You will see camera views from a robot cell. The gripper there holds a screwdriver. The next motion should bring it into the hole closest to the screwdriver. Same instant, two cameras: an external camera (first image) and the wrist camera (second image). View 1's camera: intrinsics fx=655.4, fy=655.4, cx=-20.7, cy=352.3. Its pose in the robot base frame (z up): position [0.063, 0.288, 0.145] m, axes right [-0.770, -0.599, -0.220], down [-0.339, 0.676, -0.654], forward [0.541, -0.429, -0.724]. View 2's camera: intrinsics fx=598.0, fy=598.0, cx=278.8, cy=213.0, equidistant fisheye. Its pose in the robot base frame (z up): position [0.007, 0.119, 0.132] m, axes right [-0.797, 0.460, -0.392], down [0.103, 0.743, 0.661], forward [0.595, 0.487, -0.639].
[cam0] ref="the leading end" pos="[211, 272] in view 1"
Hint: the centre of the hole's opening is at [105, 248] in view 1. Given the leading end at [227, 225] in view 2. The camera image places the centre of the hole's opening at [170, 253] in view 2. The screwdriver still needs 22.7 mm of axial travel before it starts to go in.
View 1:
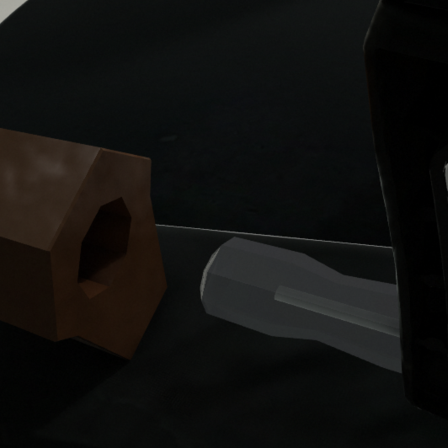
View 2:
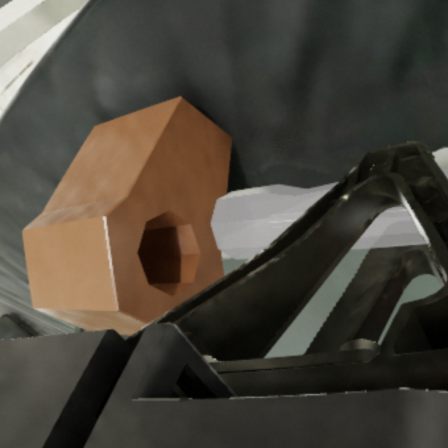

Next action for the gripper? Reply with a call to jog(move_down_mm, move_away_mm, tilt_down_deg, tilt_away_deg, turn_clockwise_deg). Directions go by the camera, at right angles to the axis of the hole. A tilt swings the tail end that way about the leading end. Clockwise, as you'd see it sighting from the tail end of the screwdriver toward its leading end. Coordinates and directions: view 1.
jog(1.3, -5.5, -1, 1, 0)
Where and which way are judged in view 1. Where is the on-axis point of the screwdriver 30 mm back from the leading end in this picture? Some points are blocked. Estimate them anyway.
[363, 317]
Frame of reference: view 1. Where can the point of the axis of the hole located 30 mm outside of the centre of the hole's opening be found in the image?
[236, 286]
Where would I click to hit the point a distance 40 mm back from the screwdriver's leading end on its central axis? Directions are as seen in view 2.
[371, 212]
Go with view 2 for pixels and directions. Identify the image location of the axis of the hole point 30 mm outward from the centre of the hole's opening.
[254, 245]
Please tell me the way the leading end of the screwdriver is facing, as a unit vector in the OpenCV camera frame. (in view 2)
[-0.80, 0.08, 0.59]
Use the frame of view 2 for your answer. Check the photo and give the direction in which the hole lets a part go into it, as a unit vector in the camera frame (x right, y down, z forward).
[-0.80, 0.10, 0.60]
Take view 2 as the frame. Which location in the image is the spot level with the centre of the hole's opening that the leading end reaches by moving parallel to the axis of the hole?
[166, 233]
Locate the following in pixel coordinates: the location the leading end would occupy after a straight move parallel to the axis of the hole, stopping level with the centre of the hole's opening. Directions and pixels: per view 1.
[117, 246]
